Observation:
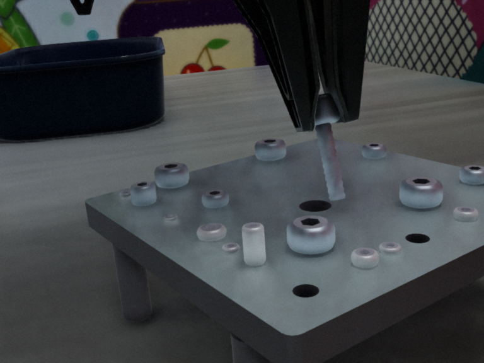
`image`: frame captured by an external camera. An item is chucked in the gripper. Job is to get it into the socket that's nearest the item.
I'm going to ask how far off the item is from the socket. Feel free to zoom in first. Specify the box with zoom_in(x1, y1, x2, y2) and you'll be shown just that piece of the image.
zoom_in(250, 110, 420, 280)
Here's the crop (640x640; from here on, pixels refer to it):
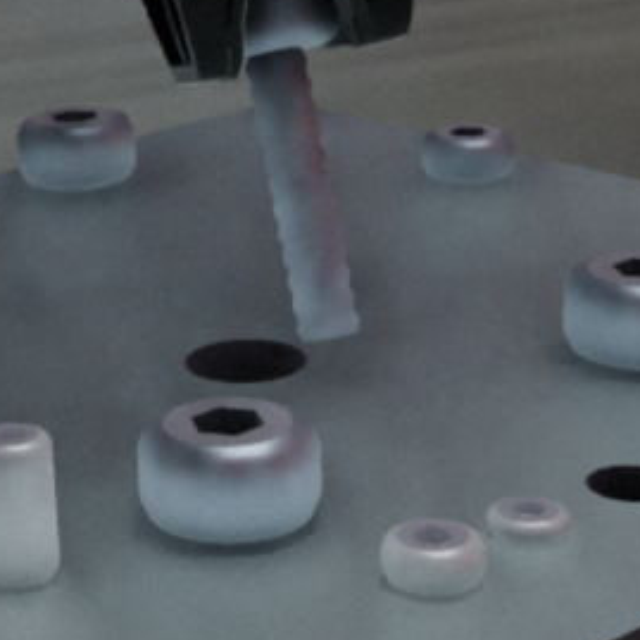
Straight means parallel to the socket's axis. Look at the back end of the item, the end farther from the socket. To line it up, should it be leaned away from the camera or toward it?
Toward it
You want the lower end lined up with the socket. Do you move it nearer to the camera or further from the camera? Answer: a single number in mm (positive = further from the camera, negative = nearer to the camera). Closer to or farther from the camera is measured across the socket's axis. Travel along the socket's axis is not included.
+4
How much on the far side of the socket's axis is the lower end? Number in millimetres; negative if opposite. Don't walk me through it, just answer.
-4
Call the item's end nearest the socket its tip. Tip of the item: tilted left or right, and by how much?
Right by 10°
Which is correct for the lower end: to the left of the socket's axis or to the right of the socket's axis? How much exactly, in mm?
7 mm right
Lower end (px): [330, 336]
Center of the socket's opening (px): [245, 360]
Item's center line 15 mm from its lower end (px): [293, 151]
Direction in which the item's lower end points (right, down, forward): [0.19, 0.98, -0.01]
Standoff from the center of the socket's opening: 3 mm
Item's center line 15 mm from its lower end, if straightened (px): [326, 154]
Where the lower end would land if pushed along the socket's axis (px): [331, 377]
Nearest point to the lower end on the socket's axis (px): [244, 320]
